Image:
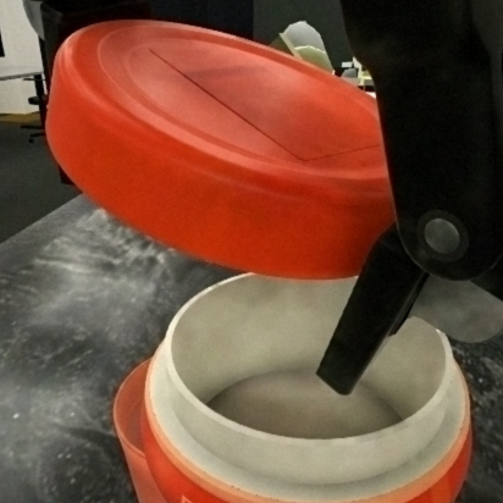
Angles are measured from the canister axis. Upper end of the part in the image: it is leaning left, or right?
right

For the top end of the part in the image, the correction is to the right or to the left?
left

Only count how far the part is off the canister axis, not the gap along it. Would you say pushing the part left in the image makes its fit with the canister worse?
Yes

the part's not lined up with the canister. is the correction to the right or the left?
to the right

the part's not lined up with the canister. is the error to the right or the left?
to the left

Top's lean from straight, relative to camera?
11° toward the camera.

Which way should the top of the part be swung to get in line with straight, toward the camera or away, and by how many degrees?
Away from the camera, 11°

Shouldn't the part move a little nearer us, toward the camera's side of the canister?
Yes
